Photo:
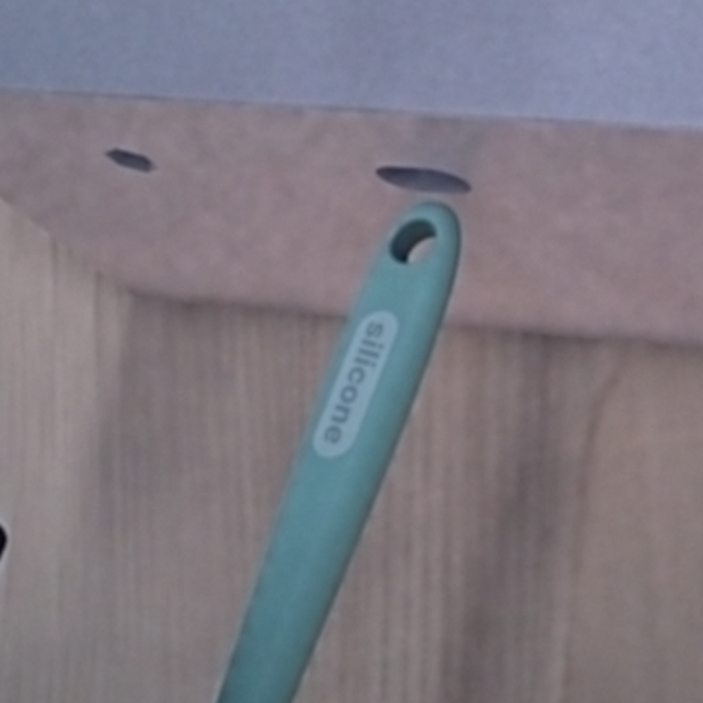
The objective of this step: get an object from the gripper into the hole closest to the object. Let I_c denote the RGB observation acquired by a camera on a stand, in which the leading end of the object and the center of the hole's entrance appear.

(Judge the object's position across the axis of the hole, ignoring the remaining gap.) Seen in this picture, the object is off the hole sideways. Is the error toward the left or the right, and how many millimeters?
Toward the right, 3.2 mm
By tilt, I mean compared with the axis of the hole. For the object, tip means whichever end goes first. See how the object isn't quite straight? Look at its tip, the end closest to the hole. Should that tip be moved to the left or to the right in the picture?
Left
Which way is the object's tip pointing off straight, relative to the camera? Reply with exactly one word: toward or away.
away
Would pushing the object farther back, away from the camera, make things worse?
Yes
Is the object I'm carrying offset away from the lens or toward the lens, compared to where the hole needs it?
It's offset away from the lens.
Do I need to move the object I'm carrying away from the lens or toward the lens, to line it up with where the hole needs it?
I need to move it toward the lens.
